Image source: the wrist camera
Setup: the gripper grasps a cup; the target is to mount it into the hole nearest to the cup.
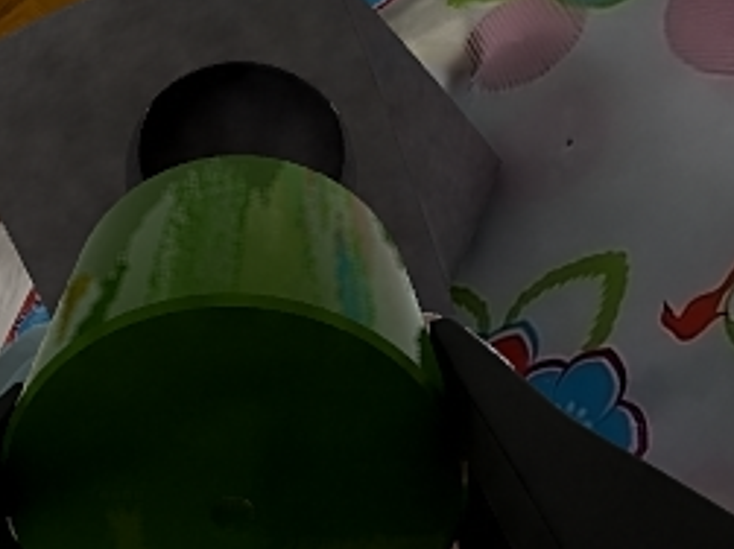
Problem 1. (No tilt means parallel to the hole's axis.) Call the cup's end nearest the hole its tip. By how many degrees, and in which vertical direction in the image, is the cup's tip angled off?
5° up

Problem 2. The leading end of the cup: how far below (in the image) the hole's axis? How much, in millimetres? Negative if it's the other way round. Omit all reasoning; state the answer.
6.7

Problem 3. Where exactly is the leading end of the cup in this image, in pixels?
(240, 321)

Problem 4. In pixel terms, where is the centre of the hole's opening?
(241, 177)

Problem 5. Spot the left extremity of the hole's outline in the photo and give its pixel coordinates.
(124, 176)

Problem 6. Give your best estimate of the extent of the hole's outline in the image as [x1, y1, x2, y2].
[125, 62, 357, 286]

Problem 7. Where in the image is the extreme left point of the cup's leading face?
(70, 317)

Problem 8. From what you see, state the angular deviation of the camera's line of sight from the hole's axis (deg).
12 degrees

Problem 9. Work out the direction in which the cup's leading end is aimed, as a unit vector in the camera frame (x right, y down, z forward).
[0.06, -0.54, 0.84]

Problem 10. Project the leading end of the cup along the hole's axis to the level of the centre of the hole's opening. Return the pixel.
(242, 205)

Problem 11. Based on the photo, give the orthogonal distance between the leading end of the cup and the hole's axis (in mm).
6.7 mm
